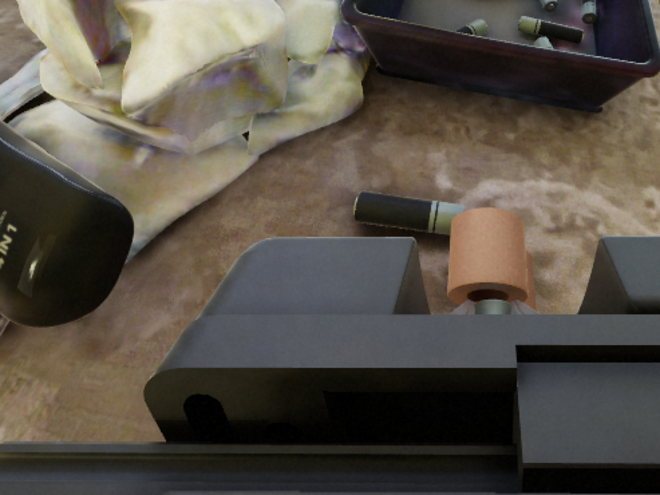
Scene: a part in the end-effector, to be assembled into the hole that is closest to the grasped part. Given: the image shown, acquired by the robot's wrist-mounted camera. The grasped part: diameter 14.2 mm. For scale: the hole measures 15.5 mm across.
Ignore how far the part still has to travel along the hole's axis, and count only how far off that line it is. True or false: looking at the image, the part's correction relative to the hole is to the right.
False
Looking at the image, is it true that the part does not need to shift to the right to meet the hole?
Yes
